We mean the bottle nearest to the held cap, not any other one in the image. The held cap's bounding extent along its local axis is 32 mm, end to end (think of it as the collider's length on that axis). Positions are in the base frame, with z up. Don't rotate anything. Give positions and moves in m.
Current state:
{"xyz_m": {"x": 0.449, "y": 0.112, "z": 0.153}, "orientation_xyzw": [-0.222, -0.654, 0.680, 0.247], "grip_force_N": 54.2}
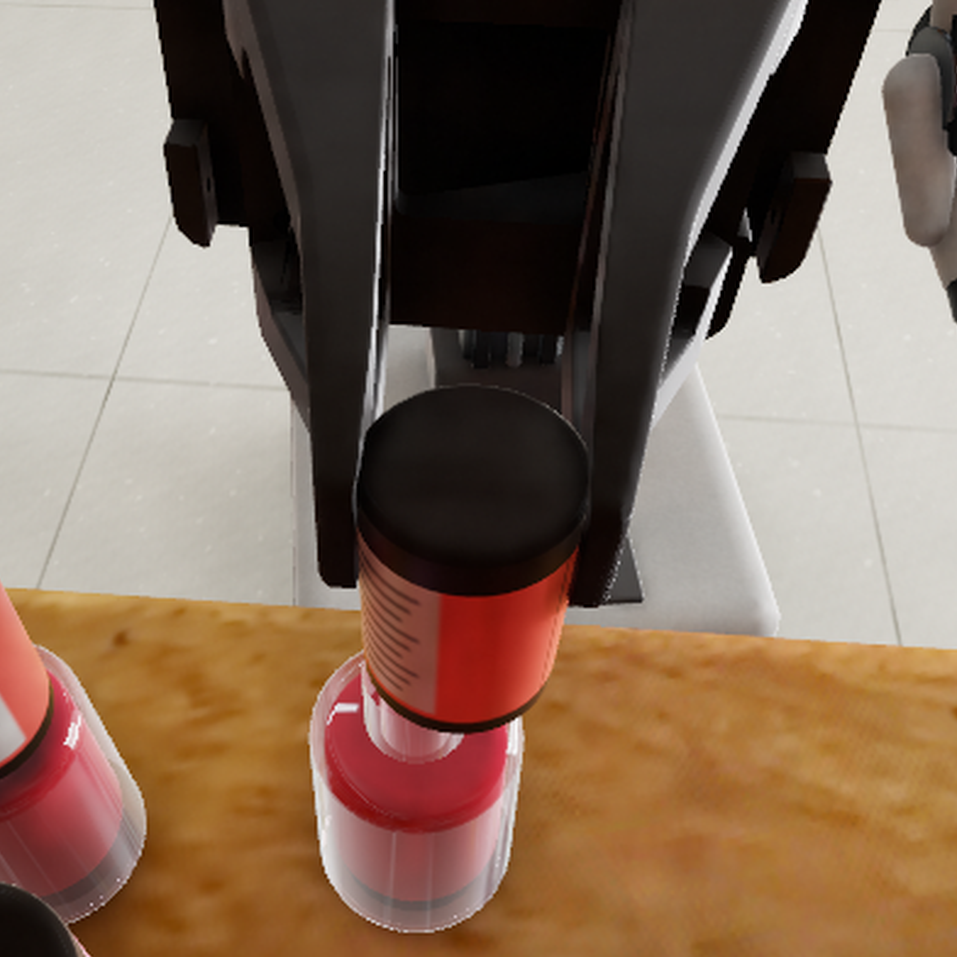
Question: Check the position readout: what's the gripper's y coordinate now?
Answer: 0.112 m

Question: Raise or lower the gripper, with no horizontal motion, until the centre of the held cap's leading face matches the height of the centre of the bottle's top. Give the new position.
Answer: {"x": 0.449, "y": 0.112, "z": 0.148}
